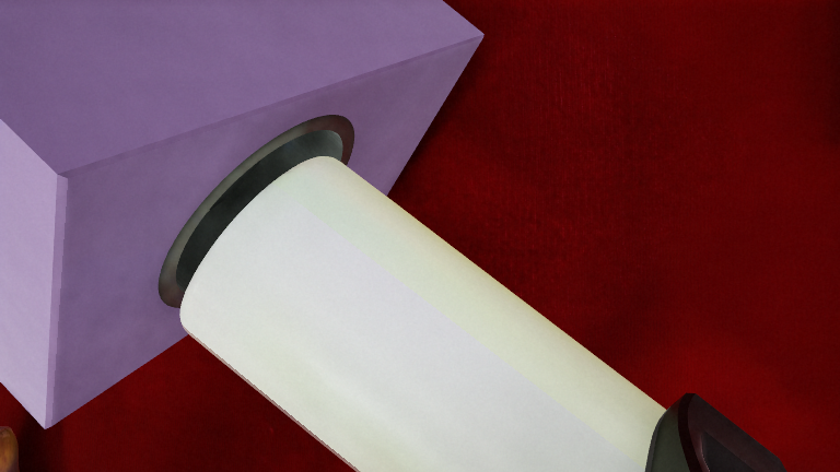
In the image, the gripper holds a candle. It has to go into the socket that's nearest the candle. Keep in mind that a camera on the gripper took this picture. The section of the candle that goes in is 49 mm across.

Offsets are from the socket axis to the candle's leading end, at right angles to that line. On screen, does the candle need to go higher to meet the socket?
Yes

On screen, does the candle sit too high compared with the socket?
No

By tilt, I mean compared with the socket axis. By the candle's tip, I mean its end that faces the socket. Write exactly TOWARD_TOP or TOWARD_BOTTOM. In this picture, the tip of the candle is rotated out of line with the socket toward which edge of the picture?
TOWARD_BOTTOM

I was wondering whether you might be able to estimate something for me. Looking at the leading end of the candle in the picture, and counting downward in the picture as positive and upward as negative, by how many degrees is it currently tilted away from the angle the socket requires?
+4.5°

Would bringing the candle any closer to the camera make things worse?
Yes

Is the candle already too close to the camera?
Yes
